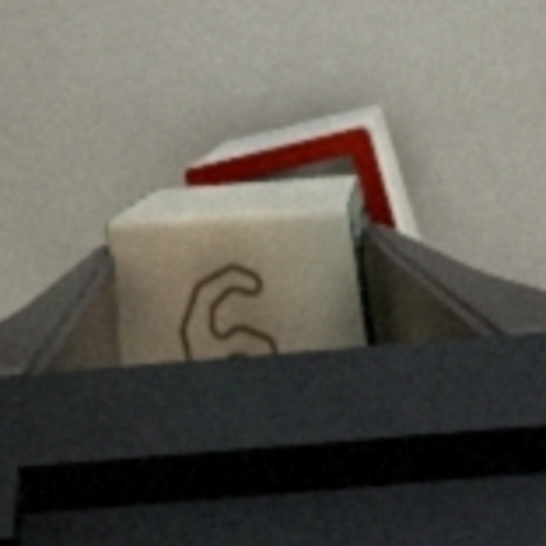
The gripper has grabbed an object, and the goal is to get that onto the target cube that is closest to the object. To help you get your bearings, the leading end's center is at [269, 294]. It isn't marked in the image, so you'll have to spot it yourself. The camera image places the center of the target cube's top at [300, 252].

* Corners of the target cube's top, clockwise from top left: [181, 169], [367, 123], [430, 342], [231, 384]
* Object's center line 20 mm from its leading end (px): [251, 330]
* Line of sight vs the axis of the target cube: 14°
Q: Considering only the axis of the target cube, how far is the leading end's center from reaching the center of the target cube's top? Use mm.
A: Unclear when looking along the axis: roughly 0 to 18 mm. A look from the side would settle it.
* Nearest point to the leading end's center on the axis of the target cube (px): [293, 264]
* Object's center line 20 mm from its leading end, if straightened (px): [245, 334]
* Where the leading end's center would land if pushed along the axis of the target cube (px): [277, 280]
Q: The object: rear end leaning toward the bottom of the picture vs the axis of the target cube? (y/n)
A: No
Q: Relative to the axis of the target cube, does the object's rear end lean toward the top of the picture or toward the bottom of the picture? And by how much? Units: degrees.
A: 2° up
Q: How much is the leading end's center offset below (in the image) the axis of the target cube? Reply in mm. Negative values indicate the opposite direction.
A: 4.0
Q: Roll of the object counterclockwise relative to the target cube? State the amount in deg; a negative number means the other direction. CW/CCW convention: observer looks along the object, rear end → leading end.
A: -8
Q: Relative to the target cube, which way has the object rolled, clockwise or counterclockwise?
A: Clockwise
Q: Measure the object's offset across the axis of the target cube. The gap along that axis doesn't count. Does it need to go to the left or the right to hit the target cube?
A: right
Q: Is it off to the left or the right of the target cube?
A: left
